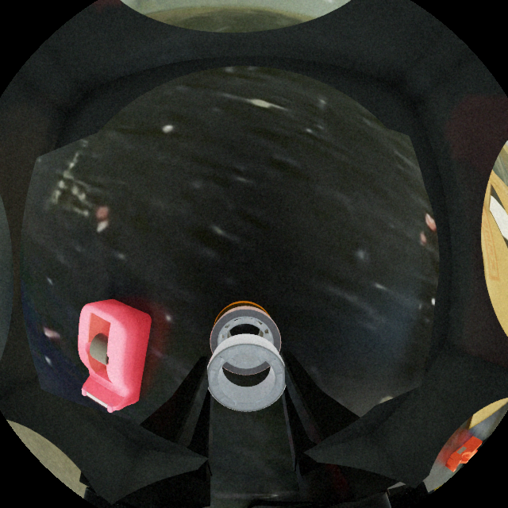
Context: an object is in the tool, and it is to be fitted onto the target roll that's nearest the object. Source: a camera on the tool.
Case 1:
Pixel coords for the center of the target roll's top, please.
[245, 343]
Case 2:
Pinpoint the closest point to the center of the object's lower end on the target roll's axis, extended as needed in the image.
[245, 353]
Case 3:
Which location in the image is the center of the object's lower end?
[246, 366]
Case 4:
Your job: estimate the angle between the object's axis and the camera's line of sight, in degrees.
22
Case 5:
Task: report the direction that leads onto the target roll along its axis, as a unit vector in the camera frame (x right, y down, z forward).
[-0.04, 0.16, 0.99]
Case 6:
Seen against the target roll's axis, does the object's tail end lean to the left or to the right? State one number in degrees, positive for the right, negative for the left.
0
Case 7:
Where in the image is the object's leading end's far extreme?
[246, 395]
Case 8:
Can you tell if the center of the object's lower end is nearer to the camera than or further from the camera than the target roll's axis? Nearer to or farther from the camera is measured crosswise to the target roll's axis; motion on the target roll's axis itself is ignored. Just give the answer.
further
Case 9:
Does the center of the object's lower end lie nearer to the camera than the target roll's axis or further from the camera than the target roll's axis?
further
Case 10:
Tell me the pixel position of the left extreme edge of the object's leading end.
[211, 365]
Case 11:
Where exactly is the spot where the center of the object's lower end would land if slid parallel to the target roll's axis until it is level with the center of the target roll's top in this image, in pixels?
[246, 354]
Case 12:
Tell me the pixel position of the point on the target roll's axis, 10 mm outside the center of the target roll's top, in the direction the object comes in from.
[245, 348]
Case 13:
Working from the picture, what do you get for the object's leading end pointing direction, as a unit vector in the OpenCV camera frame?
[-0.04, 0.16, 0.99]
